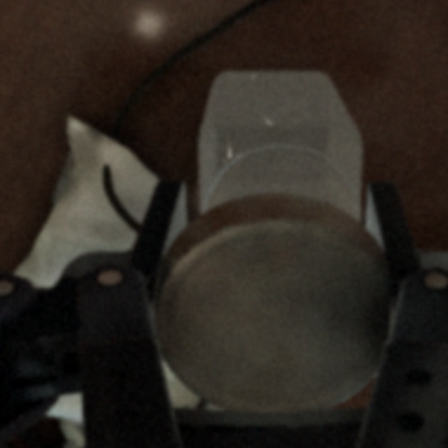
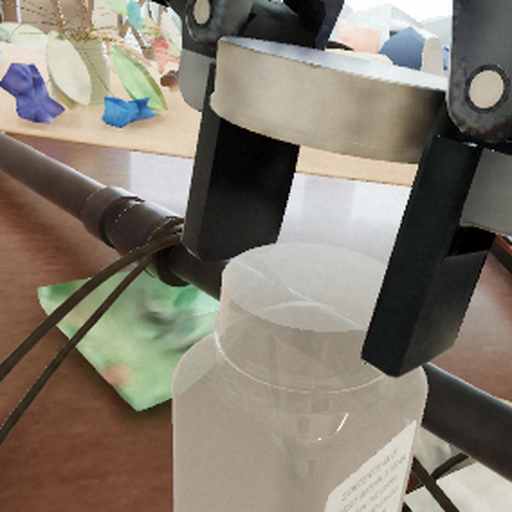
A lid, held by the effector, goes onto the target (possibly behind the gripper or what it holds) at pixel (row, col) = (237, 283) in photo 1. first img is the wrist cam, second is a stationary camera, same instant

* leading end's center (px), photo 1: (274, 299)
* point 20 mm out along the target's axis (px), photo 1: (284, 274)
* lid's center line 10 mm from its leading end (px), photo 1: (274, 326)
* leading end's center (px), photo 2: (346, 128)
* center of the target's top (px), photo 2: (316, 280)
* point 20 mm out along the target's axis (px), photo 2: (329, 184)
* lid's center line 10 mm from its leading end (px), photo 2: (357, 67)
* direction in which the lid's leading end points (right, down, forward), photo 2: [-0.20, 0.90, 0.38]
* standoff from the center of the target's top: 30.8 mm
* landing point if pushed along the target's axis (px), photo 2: (324, 284)
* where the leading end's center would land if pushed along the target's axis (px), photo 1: (274, 237)
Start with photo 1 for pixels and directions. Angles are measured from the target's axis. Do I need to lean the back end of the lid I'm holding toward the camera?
Yes.
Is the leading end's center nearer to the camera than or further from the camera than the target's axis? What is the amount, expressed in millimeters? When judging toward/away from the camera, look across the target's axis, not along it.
further, 0.1 mm
